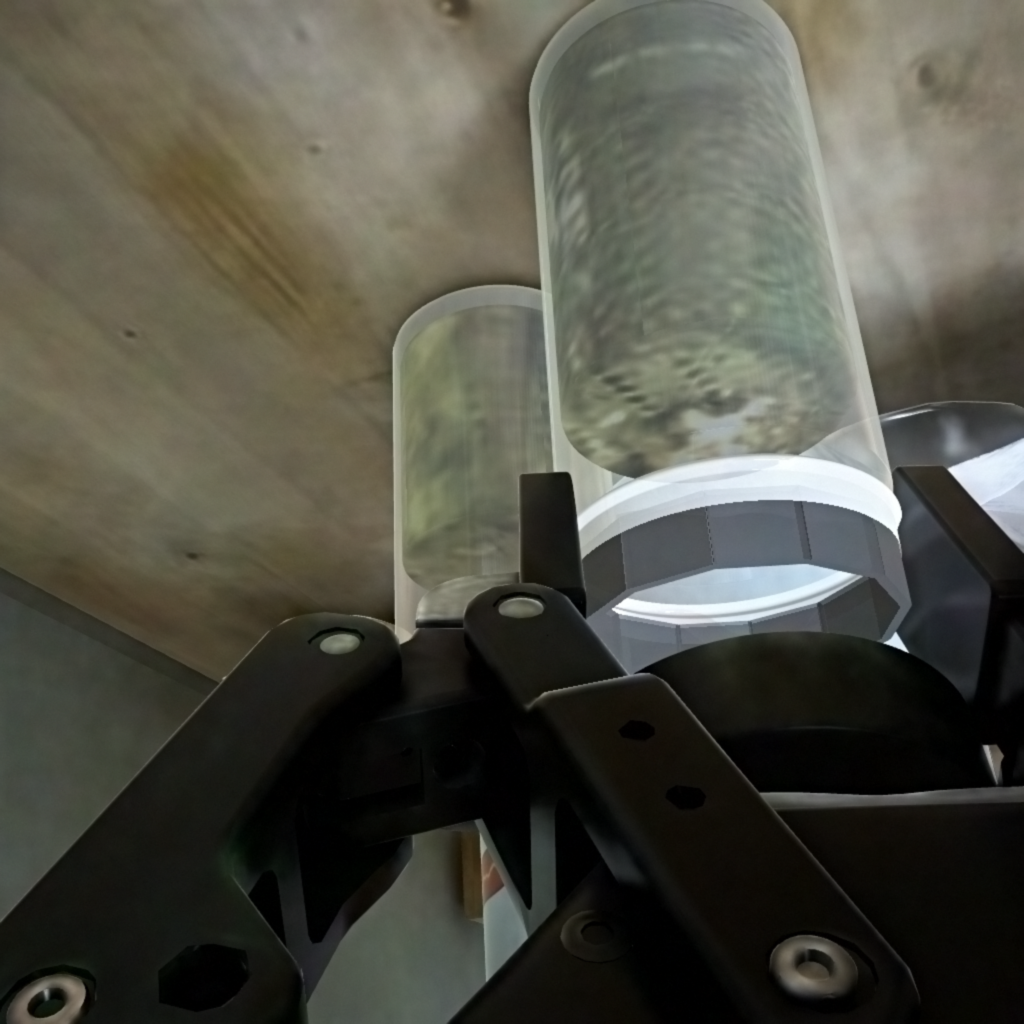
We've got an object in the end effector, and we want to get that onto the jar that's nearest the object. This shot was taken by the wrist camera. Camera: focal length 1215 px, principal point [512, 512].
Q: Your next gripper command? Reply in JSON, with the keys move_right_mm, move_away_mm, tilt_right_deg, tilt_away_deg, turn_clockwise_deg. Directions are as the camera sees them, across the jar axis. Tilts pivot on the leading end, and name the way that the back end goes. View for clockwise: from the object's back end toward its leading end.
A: {"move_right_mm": -0.3, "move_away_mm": 5.1, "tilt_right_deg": -2, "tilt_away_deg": 20, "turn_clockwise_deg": 0}
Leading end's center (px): [763, 770]
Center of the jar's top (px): [739, 633]
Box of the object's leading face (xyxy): [557, 630, 973, 882]
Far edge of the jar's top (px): [747, 687]
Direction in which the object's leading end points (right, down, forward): [-0.02, -0.67, 0.75]
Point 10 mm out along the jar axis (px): [750, 704]
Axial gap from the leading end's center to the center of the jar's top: 20.2 mm
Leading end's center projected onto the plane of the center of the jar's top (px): [738, 618]
